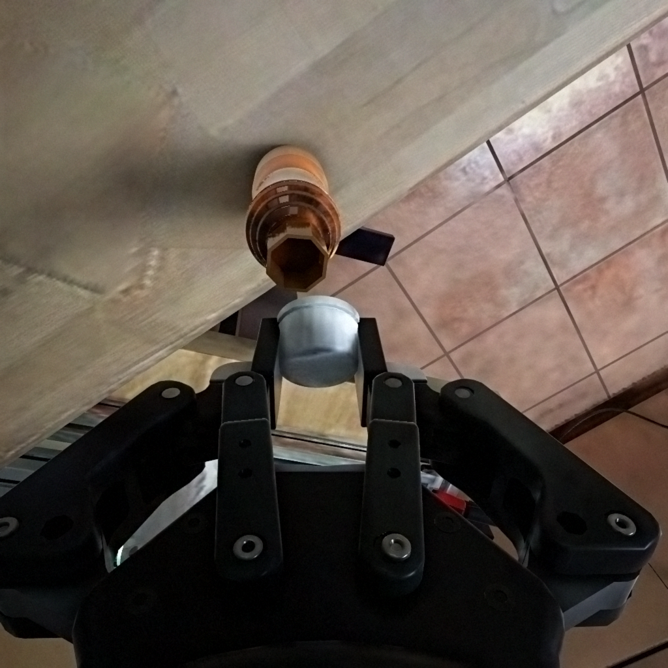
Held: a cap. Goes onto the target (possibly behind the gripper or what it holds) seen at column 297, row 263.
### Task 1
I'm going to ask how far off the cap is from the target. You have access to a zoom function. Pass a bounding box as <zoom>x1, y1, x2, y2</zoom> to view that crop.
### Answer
<zoom>210, 210, 430, 430</zoom>
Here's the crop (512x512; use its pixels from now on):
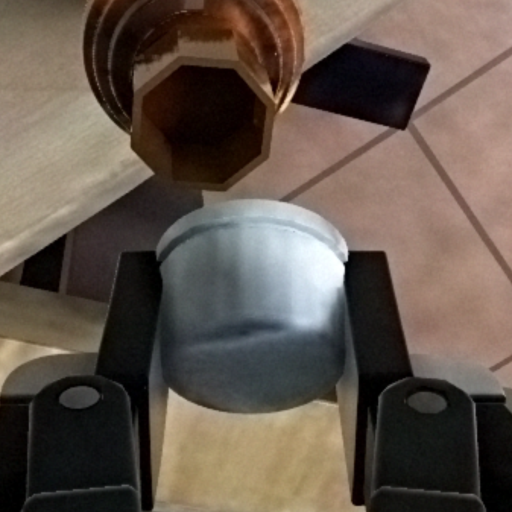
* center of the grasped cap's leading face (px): (252, 259)
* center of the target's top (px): (202, 125)
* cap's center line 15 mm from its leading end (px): (252, 341)
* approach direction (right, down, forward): [-0.11, -0.49, 0.87]
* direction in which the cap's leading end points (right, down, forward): [-0.02, -0.81, 0.58]
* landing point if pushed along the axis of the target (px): (243, 207)
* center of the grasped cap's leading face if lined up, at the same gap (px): (208, 172)
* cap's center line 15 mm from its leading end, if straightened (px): (260, 308)
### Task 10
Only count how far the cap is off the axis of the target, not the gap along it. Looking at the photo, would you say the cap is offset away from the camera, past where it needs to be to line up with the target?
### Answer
Yes
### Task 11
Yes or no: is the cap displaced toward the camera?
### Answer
No
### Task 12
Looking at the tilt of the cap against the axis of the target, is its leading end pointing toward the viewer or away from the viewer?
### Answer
toward
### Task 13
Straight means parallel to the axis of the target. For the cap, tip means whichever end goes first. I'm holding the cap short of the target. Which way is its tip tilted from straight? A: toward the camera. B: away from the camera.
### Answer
A
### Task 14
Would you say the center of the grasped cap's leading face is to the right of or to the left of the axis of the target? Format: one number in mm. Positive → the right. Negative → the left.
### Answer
5
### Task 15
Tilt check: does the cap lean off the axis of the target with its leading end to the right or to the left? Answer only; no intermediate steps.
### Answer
right
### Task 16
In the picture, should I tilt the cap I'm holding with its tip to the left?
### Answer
Yes
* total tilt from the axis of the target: 25°
